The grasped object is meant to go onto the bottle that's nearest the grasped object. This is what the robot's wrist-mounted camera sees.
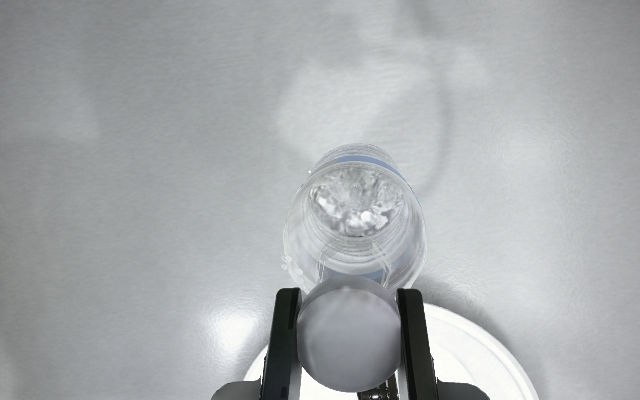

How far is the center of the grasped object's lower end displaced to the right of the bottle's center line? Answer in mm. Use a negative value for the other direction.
-0.3
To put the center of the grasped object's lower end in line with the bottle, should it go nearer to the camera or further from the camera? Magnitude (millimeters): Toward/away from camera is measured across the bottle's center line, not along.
6.8 mm nearer
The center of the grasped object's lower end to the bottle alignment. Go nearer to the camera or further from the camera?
nearer
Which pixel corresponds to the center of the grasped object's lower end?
(349, 323)
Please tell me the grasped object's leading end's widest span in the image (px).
104
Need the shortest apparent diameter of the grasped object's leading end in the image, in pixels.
97
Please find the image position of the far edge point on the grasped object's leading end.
(347, 371)
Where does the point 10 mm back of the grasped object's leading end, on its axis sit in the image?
(349, 338)
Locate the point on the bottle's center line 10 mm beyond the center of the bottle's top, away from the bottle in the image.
(352, 290)
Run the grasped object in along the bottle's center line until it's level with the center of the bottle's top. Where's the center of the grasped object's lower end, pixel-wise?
(350, 298)
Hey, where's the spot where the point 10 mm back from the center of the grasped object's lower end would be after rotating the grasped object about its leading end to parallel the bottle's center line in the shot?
(349, 339)
